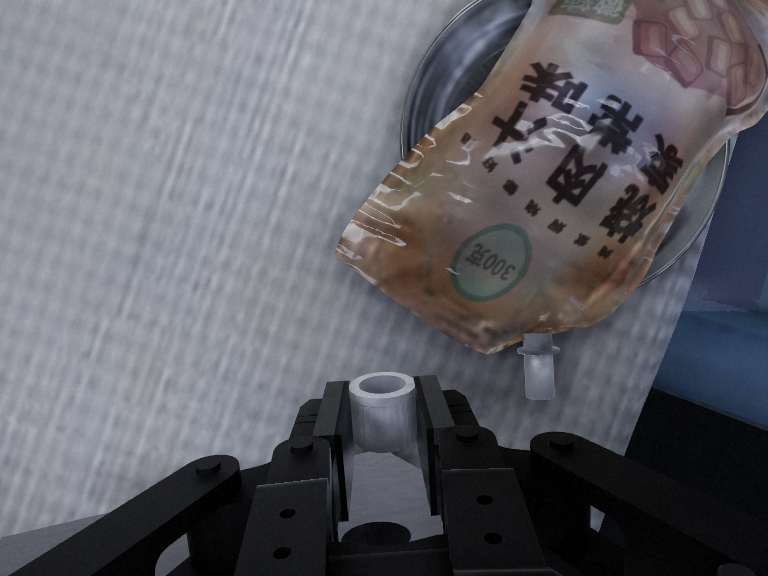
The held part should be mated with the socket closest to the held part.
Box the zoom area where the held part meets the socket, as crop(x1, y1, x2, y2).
crop(290, 296, 570, 576)
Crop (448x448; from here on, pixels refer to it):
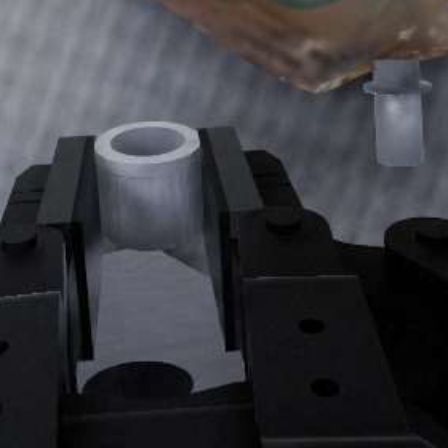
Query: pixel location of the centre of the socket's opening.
[137, 386]
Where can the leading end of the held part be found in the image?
[152, 226]
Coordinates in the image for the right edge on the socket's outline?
[193, 381]
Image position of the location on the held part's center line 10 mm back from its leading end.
[149, 175]
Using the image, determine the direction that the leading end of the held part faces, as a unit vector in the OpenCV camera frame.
[0.05, 0.98, 0.21]
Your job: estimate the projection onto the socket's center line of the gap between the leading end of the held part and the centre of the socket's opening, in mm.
27.2
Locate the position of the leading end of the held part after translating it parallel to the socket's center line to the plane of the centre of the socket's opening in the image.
[163, 375]
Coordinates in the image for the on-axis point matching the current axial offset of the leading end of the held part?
[126, 234]
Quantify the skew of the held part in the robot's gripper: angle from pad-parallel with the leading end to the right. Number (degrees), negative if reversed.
-1
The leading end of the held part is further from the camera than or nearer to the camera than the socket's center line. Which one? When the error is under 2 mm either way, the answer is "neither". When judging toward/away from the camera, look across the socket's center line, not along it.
Further
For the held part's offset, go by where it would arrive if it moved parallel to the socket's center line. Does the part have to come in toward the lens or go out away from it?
in
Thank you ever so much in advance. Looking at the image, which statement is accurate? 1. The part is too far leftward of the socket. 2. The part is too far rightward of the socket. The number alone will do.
2
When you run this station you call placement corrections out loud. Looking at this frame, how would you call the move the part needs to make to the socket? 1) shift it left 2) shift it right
1
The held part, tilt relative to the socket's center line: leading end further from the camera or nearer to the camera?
Further
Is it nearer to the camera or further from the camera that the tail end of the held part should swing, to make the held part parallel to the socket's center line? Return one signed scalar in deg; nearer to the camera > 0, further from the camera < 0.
-12
